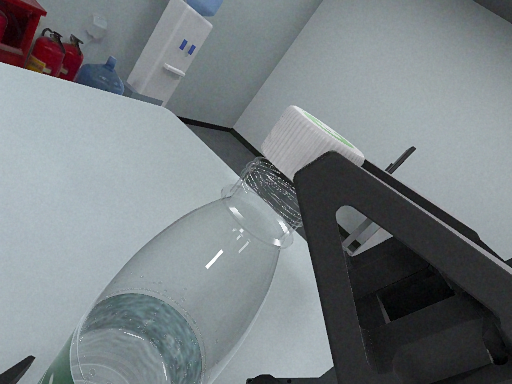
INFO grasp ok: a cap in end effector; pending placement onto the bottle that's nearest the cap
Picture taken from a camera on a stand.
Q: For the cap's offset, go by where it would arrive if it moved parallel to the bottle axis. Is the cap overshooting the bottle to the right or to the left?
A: right
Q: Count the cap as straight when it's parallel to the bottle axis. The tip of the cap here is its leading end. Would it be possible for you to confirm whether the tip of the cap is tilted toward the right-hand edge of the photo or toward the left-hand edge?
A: It is tilted toward the right-hand edge.
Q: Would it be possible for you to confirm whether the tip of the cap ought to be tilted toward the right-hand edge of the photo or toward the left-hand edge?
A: It ought to be tilted toward the left-hand edge.
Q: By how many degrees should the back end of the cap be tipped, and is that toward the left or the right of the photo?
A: 3°, toward the right.
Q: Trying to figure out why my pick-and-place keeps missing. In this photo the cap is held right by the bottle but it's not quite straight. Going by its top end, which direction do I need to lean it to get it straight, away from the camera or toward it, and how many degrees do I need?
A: Away from the camera, 3°
